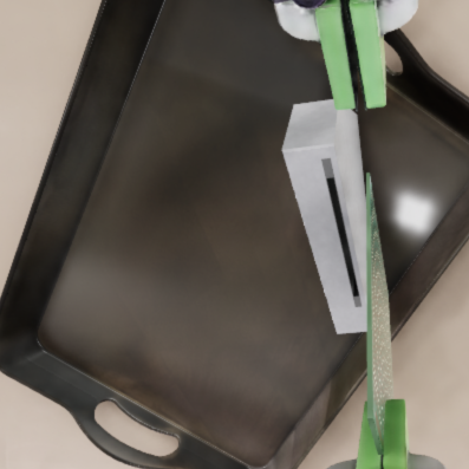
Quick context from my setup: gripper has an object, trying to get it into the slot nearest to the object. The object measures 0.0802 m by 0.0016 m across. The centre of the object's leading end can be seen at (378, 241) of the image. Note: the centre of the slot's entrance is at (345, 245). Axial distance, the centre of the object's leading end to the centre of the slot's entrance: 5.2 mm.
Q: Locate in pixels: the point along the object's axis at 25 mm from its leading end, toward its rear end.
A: (379, 275)
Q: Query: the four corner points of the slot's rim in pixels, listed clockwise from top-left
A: (326, 178), (333, 177), (359, 296), (353, 296)
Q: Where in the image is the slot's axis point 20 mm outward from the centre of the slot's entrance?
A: (343, 270)
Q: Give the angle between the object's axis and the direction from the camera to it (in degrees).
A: 39
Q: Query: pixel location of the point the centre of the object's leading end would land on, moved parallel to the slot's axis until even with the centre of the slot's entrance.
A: (378, 235)
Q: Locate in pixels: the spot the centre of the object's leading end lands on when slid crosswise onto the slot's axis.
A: (344, 251)
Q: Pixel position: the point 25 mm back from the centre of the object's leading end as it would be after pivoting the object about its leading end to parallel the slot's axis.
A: (379, 275)
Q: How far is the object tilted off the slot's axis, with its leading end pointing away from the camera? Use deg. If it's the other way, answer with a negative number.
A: 1
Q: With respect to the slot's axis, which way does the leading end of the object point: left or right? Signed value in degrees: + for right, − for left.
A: 0
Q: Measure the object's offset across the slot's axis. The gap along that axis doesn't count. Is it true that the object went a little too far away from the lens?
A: No
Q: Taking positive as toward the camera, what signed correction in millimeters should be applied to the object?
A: -6.9 mm
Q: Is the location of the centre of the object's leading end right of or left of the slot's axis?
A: Right
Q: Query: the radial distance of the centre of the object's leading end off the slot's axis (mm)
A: 19.1
